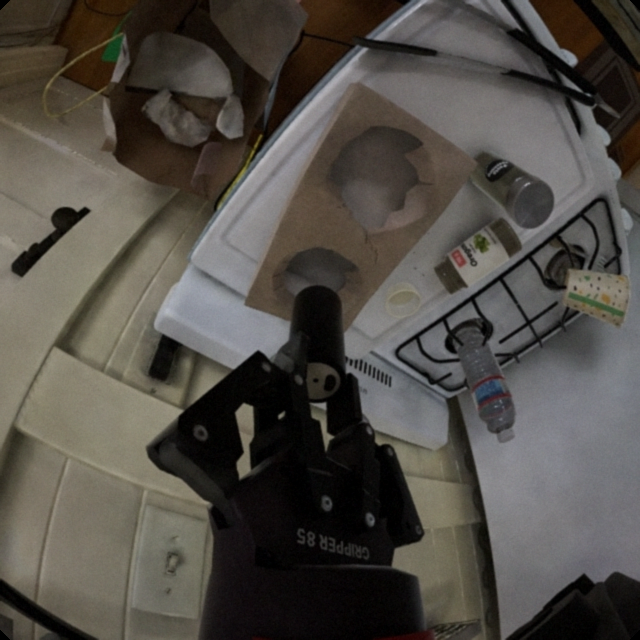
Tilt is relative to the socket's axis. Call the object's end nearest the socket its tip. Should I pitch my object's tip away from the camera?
No.
